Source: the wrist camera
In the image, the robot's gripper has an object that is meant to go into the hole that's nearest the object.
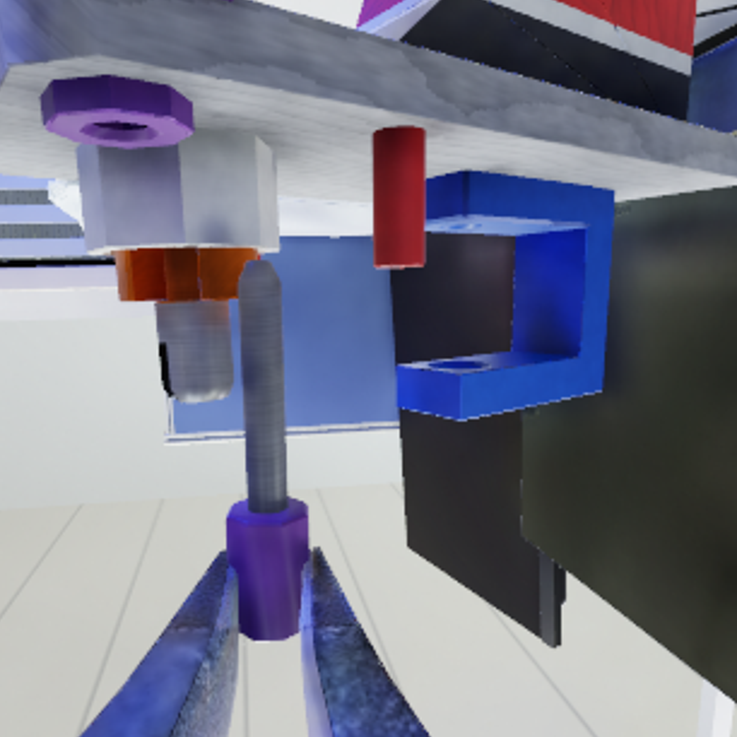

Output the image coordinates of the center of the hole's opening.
(120, 132)

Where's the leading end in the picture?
(258, 260)

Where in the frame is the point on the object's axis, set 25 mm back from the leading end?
(264, 414)

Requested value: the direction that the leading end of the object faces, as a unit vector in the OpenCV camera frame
[-0.02, -0.98, -0.19]

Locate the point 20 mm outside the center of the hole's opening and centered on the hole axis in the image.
(134, 283)

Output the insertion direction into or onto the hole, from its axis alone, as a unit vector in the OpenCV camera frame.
[-0.03, -0.98, -0.20]

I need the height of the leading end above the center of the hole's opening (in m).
0.0167 m

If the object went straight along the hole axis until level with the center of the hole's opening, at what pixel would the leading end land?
(253, 148)

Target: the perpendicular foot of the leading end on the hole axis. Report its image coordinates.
(131, 259)

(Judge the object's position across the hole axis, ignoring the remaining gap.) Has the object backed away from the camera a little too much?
Yes
